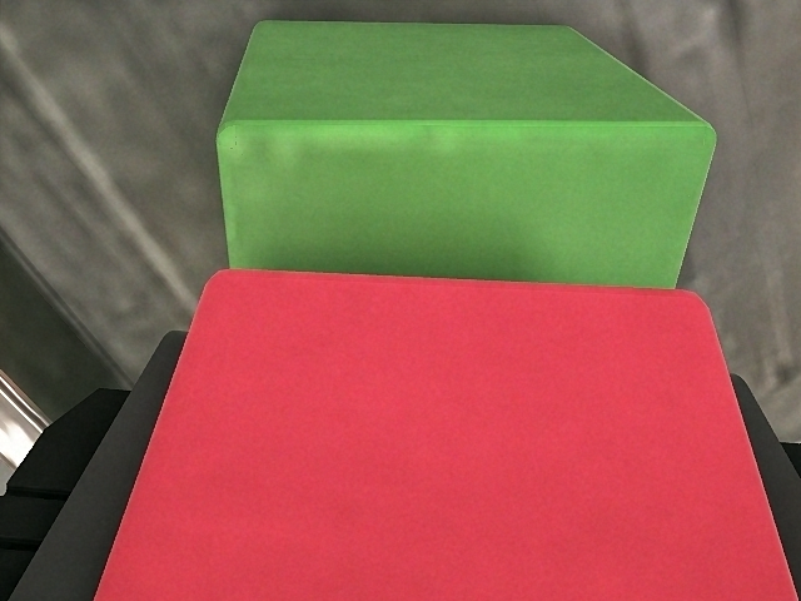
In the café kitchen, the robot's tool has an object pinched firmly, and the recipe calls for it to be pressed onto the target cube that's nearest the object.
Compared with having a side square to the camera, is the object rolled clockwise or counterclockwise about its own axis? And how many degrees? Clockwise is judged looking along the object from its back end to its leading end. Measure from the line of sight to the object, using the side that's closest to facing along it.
1° clockwise
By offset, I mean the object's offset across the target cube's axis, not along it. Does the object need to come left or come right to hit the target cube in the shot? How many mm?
Right, 3.2 mm
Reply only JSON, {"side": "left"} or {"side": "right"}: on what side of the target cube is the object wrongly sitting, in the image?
{"side": "left"}
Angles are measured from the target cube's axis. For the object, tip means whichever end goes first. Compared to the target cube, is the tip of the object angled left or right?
Right.
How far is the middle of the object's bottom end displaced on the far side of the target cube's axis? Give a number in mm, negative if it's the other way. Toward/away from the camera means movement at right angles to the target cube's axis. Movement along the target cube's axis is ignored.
-6.4
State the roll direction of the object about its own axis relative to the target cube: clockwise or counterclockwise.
Counterclockwise
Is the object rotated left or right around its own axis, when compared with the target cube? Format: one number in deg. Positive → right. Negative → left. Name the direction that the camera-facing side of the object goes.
-2
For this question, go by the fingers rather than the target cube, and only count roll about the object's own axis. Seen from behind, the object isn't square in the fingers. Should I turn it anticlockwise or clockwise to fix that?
clockwise
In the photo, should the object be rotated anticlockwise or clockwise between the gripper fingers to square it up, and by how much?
It should be rotated 2° clockwise between the fingers.
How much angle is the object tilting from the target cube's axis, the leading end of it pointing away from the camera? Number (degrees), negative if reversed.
-12
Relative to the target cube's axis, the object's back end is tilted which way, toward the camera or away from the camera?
Away
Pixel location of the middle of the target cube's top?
(458, 342)
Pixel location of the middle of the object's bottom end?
(443, 409)
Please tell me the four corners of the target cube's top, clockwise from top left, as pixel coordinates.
(212, 126), (727, 127), (623, 486), (253, 505)
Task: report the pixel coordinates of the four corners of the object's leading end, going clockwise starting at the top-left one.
(206, 256), (709, 279), (602, 512), (273, 492)
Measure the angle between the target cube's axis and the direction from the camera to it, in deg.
37
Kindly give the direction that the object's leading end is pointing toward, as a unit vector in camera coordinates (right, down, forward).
[0.07, -0.73, 0.68]
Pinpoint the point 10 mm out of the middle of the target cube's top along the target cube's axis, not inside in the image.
(475, 399)
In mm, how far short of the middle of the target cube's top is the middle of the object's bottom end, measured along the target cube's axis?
17.5 mm
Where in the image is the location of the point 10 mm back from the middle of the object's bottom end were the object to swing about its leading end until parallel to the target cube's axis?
(462, 495)
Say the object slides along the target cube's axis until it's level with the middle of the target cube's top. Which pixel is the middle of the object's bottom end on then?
(419, 304)
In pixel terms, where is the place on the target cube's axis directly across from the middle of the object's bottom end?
(490, 450)
